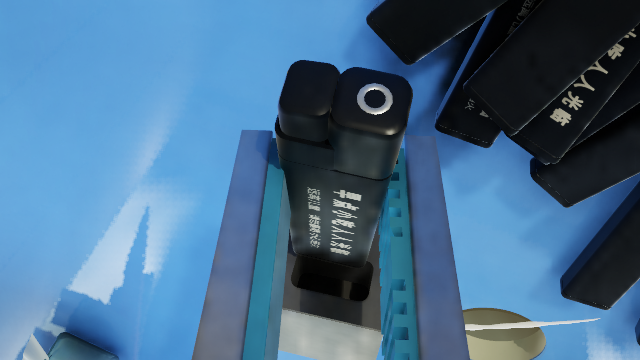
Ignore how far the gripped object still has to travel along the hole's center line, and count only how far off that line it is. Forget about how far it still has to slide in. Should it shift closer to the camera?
Yes
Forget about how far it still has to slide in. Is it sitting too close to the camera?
No
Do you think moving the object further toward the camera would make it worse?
No
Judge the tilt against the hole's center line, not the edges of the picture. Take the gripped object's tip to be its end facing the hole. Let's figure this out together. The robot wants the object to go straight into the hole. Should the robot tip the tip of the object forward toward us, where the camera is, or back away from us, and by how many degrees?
Forward toward us, 11 degrees.
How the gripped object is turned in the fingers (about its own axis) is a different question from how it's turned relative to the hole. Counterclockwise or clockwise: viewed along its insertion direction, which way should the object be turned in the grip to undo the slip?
It should be turned counterclockwise in the grip.
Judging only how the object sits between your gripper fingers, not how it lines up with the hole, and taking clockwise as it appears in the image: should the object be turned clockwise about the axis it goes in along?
No
